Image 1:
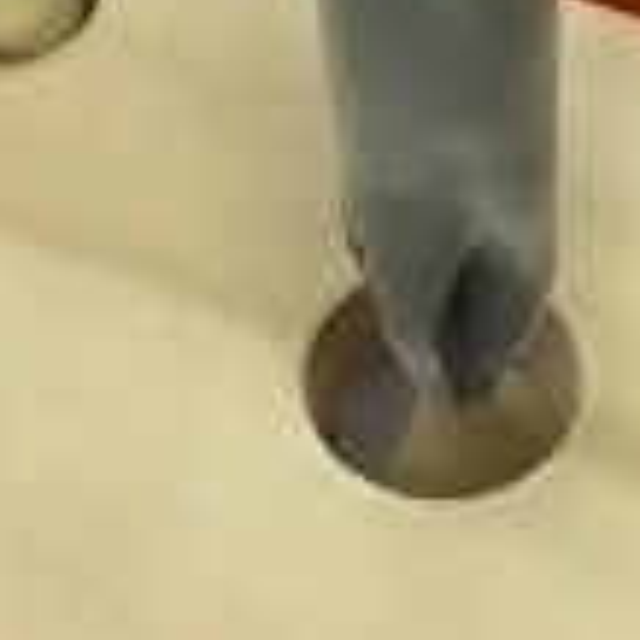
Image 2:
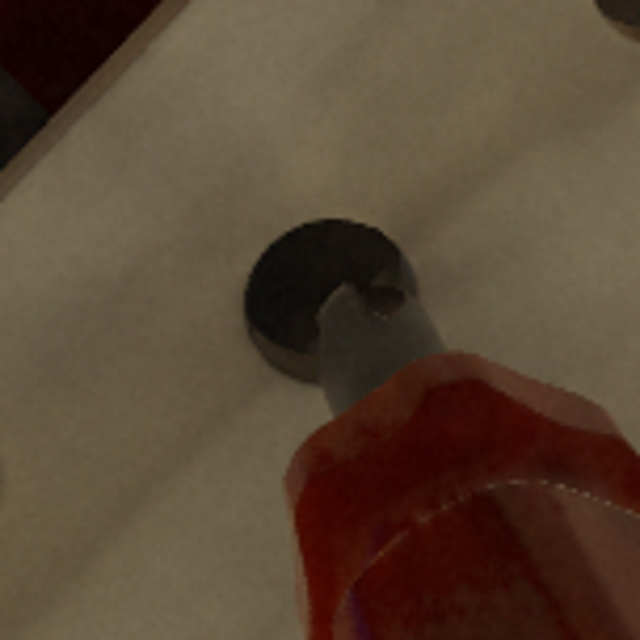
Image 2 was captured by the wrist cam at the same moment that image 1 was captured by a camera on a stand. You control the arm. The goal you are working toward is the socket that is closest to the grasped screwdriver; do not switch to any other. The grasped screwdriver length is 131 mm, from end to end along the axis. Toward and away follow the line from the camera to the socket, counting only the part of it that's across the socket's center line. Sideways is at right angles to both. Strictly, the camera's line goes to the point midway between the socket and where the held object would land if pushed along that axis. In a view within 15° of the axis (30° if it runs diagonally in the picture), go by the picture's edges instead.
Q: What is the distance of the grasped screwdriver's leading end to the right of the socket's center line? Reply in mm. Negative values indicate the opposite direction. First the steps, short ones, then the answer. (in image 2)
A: Leading end at [353, 305], socket at [331, 303]
Gap along the axis ≈ 2.0 mm
Pushed straight in, it lands at [350, 298]
Its miss has a component of 18.9 px to the right
Scale that way ≈ 11.77 px/mm
Offset = 18.9 / 11.77 = 1.6 mm
Answer: 1.6

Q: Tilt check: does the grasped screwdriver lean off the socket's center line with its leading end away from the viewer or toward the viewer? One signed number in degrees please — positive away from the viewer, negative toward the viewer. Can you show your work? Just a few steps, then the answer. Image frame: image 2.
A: Leading end at [353, 305]
50 mm back along its center line: [451, 510]
If it were straight, that would be at [446, 501]
The difference has a component of 10.4 px away from the viewer
At about 13.54 px/mm, that's 10.4 / 13.54 = 0.8 mm
Its back end leans asin(0.8 / 50) = 1° that way, so its leading end points toward the viewer
Answer: -1

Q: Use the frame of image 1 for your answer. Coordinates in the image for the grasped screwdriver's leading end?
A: [459, 378]

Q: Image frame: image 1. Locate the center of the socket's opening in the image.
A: [443, 377]

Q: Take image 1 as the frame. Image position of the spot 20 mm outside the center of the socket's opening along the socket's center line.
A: [433, 151]

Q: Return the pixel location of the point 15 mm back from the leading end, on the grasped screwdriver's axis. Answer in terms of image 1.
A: [450, 214]

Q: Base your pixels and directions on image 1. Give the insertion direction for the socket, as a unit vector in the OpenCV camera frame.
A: [0.07, 0.51, 0.86]

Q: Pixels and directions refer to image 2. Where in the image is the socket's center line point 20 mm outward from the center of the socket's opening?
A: [362, 371]

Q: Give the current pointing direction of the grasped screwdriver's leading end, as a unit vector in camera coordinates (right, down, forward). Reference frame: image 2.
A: [0.00, -0.28, 0.96]

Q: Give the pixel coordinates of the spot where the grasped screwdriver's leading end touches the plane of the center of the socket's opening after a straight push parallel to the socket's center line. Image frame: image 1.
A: [460, 398]
